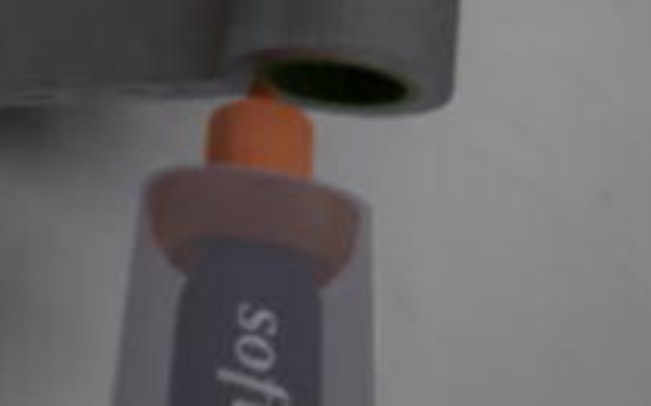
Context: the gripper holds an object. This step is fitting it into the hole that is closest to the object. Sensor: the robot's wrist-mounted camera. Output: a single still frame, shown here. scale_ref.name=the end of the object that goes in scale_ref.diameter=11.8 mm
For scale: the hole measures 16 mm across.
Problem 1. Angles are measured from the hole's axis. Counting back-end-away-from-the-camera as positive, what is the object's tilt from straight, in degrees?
-22.8 degrees

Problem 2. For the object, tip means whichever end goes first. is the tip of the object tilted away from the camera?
yes

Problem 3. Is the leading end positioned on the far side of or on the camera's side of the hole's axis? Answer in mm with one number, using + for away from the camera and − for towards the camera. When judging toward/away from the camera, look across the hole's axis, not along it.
0.6

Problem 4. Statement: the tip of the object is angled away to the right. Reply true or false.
false

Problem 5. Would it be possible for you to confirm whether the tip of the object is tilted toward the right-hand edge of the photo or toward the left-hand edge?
It is tilted toward the left-hand edge.

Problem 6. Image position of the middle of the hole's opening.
(336, 84)

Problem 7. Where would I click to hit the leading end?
(263, 81)

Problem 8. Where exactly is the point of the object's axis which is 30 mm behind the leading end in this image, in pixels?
(250, 327)

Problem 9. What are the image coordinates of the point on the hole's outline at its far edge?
(332, 103)

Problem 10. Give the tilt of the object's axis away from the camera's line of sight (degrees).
51.6 deg

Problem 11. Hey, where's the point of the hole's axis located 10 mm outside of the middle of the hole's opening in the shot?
(326, 172)

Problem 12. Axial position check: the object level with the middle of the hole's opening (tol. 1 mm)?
yes

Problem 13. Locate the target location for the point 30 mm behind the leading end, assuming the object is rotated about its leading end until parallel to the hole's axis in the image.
(225, 360)

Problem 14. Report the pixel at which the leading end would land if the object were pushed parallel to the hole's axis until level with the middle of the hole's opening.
(264, 76)
